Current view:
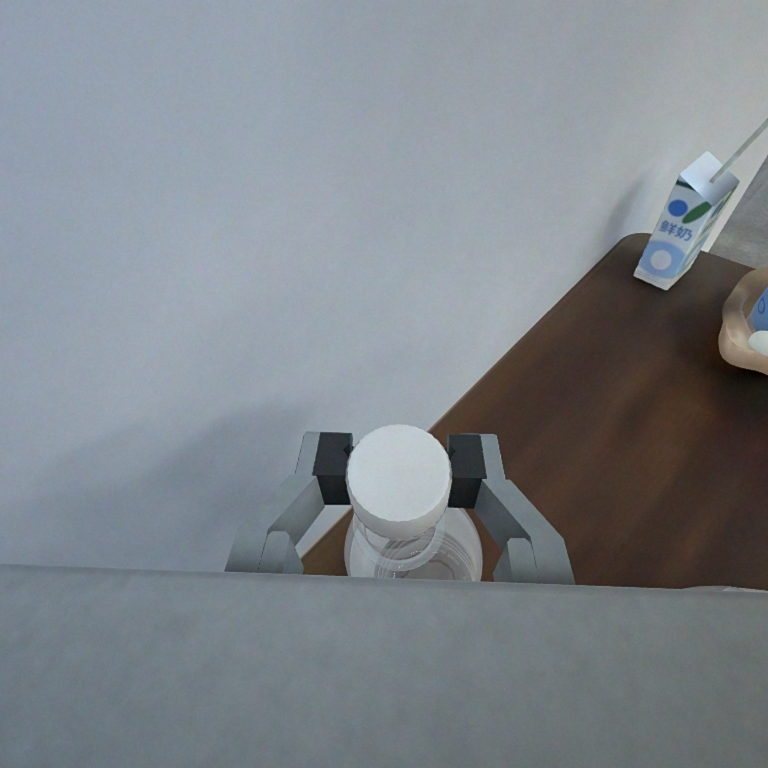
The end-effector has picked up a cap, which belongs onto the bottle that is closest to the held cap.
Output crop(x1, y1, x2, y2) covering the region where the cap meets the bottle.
crop(290, 410, 510, 630)
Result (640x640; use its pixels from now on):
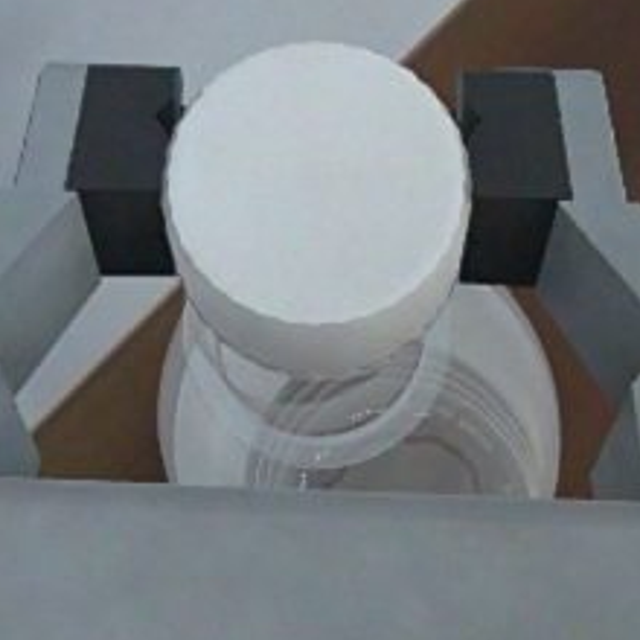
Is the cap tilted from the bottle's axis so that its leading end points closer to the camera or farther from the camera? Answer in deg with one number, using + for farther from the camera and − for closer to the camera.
3
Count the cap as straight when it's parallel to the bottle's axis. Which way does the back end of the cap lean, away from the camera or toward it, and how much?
Toward the camera, 3 degrees.
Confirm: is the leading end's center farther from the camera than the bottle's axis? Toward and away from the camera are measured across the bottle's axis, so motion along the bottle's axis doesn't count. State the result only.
Yes
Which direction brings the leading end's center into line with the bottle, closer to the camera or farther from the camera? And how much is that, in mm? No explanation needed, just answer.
3 mm closer
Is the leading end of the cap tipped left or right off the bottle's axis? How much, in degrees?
6 degrees left
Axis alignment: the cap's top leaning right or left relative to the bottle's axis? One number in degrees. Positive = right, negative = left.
6
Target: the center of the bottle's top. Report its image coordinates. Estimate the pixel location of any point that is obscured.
(315, 317)
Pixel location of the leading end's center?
(317, 234)
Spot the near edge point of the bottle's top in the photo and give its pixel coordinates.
(366, 453)
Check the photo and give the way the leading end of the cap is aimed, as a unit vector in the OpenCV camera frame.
[0.05, 0.56, 0.83]
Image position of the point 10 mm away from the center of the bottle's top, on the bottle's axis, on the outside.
(304, 292)
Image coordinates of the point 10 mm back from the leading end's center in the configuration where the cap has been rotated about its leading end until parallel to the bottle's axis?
(306, 201)
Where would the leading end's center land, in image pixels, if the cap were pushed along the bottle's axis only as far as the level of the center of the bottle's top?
(335, 285)
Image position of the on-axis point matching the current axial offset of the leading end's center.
(294, 269)
